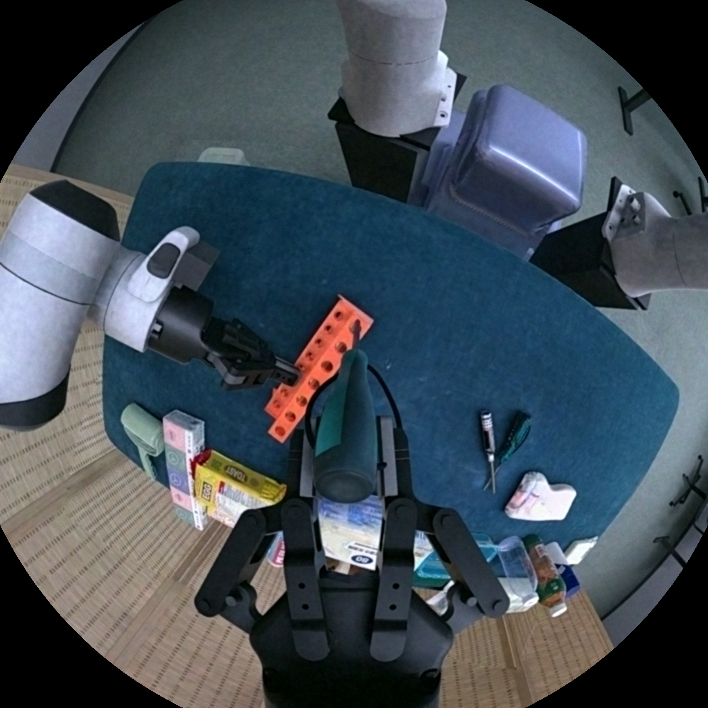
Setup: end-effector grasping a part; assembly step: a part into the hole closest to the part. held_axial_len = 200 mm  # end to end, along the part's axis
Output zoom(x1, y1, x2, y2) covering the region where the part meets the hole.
zoom(310, 260, 410, 360)
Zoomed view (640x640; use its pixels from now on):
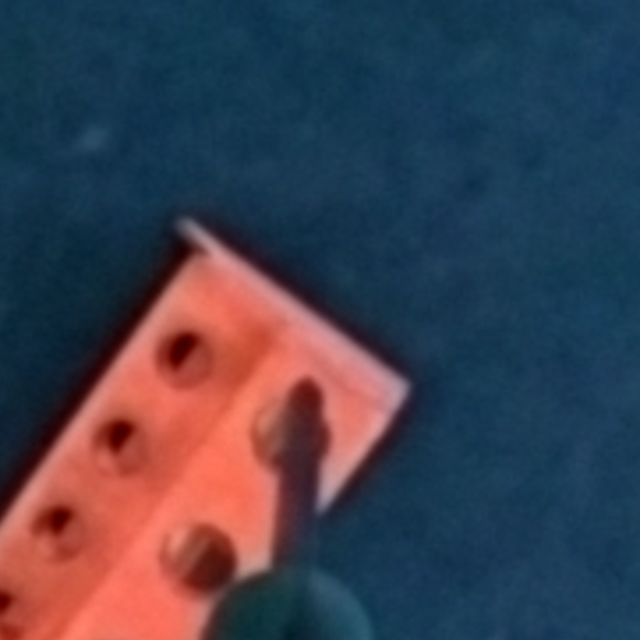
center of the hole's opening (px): [290, 438]
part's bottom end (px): [307, 381]
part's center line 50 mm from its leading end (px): [298, 495]
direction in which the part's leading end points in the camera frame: [0.04, -0.41, 0.91]
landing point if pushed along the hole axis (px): [309, 380]
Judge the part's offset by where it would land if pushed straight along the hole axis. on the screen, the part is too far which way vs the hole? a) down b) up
b
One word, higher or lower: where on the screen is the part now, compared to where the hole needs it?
higher
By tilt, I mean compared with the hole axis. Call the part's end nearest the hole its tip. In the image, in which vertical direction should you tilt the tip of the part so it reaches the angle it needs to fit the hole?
Down
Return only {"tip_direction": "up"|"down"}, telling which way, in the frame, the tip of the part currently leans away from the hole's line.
{"tip_direction": "up"}
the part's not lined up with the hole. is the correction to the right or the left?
to the left
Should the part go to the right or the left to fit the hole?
It should go to the left.
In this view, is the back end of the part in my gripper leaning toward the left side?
No
